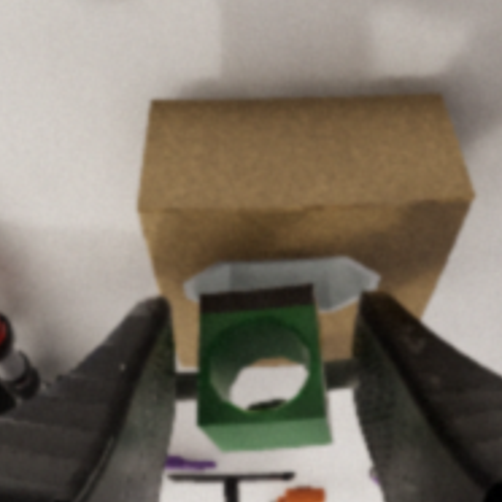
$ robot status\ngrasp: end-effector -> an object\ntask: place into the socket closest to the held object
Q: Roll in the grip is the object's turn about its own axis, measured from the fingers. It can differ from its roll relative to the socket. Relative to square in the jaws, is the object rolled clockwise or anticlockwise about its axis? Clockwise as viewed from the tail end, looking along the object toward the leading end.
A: Anticlockwise
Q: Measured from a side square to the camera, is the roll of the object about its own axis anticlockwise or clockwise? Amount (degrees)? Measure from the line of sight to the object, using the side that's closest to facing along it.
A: Anticlockwise, 7.7 deg
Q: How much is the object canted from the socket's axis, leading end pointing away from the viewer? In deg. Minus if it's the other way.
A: 0.6
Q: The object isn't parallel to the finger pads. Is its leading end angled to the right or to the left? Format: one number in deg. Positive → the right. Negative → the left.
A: 0.2
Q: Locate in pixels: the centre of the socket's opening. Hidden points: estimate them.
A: (282, 289)
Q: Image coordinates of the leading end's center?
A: (263, 310)
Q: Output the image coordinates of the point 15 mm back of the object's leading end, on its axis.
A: (266, 377)
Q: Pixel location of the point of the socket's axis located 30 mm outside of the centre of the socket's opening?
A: (291, 422)
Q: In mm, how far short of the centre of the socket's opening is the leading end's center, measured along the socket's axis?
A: 6.2 mm
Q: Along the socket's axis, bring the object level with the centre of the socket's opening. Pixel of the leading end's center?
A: (262, 284)
